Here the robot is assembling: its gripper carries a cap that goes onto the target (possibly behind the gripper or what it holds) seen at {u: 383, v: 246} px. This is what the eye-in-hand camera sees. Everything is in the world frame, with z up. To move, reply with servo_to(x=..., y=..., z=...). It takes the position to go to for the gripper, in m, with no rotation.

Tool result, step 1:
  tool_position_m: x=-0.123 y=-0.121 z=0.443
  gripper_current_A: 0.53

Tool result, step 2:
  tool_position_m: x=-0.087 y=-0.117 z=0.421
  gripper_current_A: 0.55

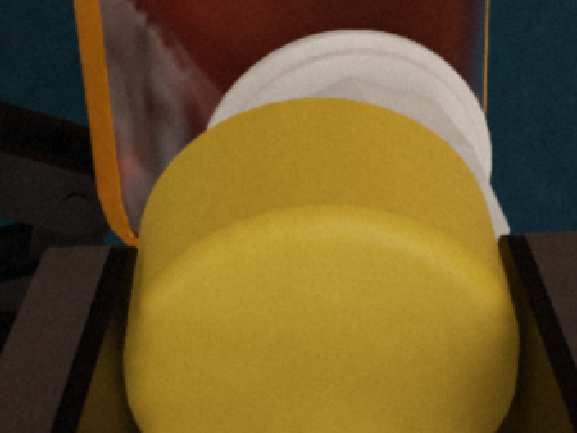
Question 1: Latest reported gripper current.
0.55 A
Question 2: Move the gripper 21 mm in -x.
servo_to(x=-0.108, y=-0.117, z=0.421)
